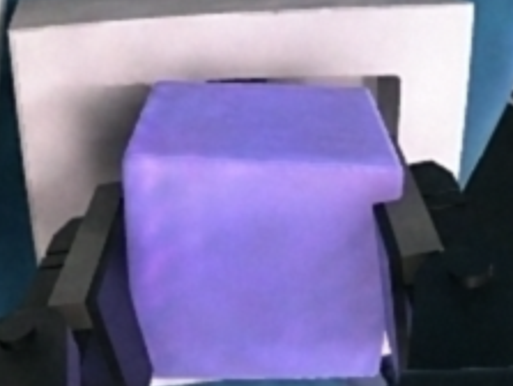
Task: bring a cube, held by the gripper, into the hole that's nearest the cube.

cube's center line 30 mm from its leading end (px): (262, 263)
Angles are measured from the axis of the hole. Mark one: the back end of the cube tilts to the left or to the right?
left
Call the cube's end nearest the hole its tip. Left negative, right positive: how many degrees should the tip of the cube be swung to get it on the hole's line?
-13°
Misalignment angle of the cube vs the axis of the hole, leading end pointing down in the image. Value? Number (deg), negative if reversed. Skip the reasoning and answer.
-1
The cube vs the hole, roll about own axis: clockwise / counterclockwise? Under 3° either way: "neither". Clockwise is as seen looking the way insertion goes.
neither
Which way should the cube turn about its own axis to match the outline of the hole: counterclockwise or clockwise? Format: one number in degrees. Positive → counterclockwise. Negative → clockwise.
0
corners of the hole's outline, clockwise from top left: (198, 81), (403, 67), (390, 242), (204, 264)
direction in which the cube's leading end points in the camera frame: [0.07, -0.40, 0.92]
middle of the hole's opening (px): (302, 168)
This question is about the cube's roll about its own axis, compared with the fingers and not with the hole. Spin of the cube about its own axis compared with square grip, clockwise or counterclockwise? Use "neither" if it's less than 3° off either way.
clockwise
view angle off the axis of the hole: 29°
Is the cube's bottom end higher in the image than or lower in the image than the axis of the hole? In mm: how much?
higher, 1.9 mm
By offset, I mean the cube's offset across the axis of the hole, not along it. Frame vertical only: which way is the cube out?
Toward the top
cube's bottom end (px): (261, 174)
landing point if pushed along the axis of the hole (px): (253, 161)
